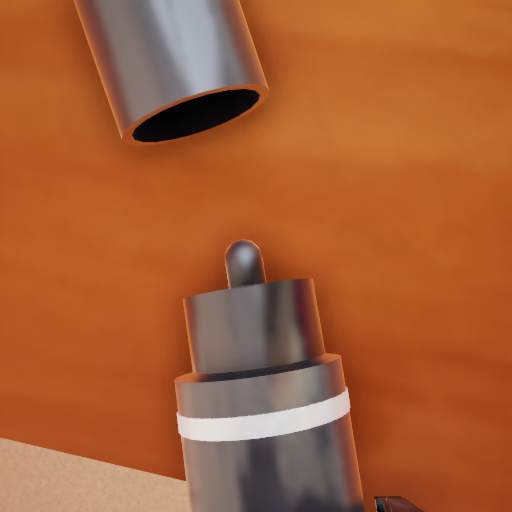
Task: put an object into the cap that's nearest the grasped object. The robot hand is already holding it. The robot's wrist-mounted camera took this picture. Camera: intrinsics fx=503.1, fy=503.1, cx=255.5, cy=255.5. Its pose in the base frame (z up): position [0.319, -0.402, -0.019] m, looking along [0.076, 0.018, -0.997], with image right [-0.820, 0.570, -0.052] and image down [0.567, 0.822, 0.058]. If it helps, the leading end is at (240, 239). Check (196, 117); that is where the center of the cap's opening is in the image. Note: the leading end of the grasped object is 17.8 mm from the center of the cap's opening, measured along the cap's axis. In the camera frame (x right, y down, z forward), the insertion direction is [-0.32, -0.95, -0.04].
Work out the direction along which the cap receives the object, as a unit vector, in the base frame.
[-0.28, -0.96, 0.00]
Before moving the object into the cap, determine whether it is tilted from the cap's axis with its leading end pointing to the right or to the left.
Right
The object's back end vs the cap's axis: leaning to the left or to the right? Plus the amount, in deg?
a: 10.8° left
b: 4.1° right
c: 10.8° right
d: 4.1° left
a
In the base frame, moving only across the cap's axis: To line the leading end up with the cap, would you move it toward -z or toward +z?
-z
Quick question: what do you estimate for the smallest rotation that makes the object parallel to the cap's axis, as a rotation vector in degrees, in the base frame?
[-10, 3, 10]
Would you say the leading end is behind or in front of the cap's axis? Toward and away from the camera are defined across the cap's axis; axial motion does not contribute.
In front
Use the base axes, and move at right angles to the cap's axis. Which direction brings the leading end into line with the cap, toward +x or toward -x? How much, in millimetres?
1 mm +x
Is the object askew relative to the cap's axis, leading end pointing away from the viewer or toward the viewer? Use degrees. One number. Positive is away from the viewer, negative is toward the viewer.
9.2
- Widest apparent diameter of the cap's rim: 133 px
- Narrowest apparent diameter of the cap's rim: 35 px
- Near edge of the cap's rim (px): (190, 98)
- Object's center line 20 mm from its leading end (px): (262, 395)
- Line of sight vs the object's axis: 81.0°
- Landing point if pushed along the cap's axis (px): (196, 109)
